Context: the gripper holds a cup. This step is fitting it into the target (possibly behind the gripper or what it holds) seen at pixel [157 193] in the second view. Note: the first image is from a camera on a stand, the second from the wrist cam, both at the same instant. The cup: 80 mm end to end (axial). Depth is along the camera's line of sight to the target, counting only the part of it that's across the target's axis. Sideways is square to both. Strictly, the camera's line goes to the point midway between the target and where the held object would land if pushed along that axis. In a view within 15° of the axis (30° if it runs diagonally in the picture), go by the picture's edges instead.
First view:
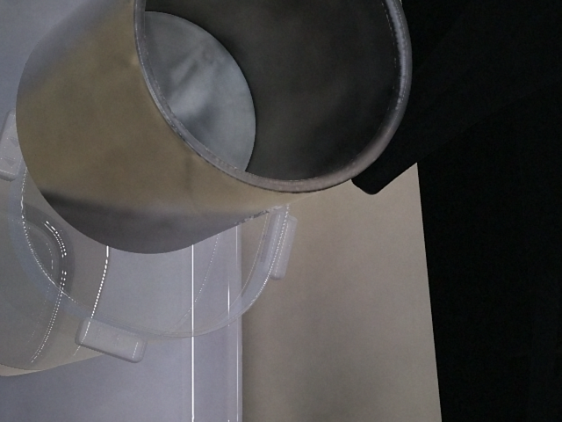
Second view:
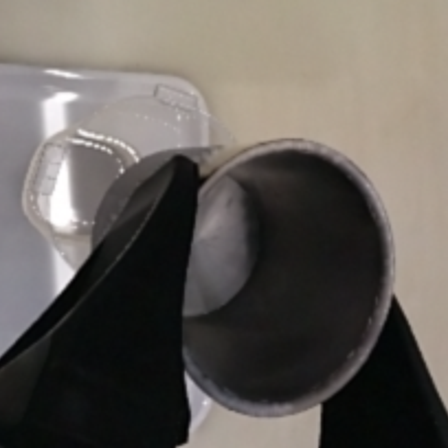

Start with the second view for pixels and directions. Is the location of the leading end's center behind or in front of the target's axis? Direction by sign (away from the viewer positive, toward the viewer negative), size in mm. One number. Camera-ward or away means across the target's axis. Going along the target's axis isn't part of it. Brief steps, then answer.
The second view: leading end at (182, 236), target at (157, 193)
The first view: leading end at (141, 125), target at (164, 193)
Let g be the gap along the axis, d the offset away from the second view's camera, and s the offset downward in the second view
s ≈ 14.5 mm
In the second view it looks 11.5 mm out along the axis: 0.32 g + 0.94 d - 0.11 s = 11.5
In the first view it looks 2.4 mm out along the axis: 0.44 g - 0.66 d + 0.61 s = 2.4
Solving: g = 4.1 mm, d = 12.5 mm
Answer: 12.5
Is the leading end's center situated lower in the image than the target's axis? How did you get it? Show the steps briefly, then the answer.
Leading end at (182, 236), target at (157, 193)
Gap along the axis ≈ 3.9 mm
Pushed straight in, it lands at (178, 235)
Its miss has a component of 37.2 px toward the bottom of the picture
Scale that way ≈ 2.57 px/mm
Offset = 37.2 / 2.57 = 14.5 mm
Answer: yes
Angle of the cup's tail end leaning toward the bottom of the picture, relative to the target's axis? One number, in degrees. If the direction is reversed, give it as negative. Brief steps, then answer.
Leading end at (182, 236)
50 mm back along its center line: (241, 256)
If it were straight, that would be at (241, 254)
The difference has a component of 2.0 px toward the bottom of the picture
At about 3.35 px/mm, that's 2.0 / 3.35 = 0.6 mm
Its tail end leans asin(0.6 / 50) = 1° that way, so its leading end points toward the top of the picture
Answer: 1
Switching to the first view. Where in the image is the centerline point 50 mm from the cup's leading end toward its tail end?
(222, 74)
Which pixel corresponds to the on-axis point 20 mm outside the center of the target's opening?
(195, 179)
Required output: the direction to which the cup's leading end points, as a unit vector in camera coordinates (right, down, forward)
[-0.47, 0.19, 0.86]
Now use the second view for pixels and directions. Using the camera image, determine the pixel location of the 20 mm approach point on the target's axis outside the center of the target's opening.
(175, 195)
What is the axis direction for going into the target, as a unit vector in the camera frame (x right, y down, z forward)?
[-0.49, 0.06, 0.87]
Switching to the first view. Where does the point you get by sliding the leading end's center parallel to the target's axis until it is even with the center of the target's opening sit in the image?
(135, 128)
